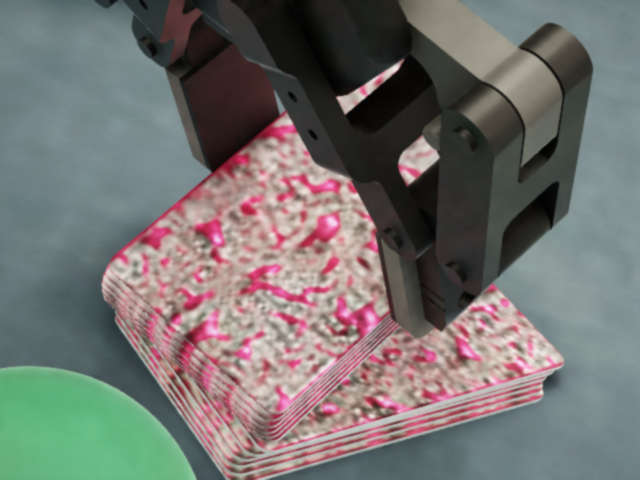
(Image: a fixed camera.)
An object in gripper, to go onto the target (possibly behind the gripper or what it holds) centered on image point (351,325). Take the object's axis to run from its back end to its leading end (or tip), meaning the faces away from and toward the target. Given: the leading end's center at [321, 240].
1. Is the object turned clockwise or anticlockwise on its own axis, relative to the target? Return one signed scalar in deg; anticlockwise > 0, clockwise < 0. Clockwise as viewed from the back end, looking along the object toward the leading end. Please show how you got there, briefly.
Across its leading end, its midline runs from [180, 367] to [454, 121]
Matched to the target, that would run from [156, 340] to [480, 145]
So it's rolled about 13° anticlockwise
=> 13
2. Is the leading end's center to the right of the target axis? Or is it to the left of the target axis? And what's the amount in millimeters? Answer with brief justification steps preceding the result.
Leading end at [321, 240], target at [351, 325]
Gap along the axis ≈ 21.9 mm
Pushed straight on, it lands at [301, 313]
Its miss has a component of 51.4 px to the left
Scale that way ≈ 4.24 px/mm
Offset = 51.4 / 4.24 = 12.1 mm
=> Left, 12.1 mm
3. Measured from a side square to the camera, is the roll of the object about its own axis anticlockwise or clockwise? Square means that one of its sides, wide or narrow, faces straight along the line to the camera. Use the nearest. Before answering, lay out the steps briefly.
Across its leading end, its midline runs from [180, 367] to [454, 121]
Square to the camera, that would run from [135, 290] to [507, 191]
So it's rolled about 32° anticlockwise
=> Anticlockwise
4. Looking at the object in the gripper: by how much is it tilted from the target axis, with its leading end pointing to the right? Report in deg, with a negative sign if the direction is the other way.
16
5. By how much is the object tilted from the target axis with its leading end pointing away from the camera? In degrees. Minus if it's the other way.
24
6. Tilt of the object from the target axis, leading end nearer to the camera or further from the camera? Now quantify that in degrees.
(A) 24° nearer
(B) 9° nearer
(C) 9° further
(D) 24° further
D
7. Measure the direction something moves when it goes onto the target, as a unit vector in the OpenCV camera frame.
[-0.22, 0.78, 0.59]
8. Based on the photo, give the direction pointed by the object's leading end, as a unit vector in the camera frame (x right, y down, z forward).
[0.15, 0.54, 0.83]
